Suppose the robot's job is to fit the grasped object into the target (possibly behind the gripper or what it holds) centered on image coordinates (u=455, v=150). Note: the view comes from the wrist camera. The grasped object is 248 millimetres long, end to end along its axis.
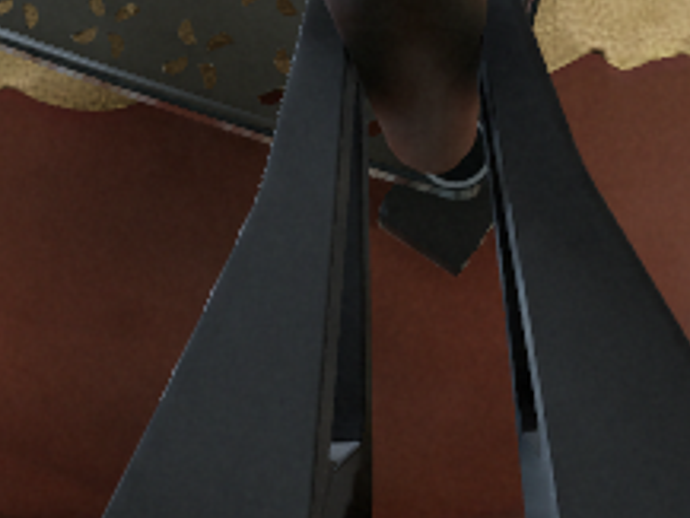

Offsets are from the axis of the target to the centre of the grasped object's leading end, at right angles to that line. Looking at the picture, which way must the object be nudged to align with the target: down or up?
Up

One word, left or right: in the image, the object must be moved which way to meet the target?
right

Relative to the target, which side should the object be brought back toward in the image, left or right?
Right

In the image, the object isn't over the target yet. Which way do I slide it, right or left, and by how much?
Right, 4.1 mm
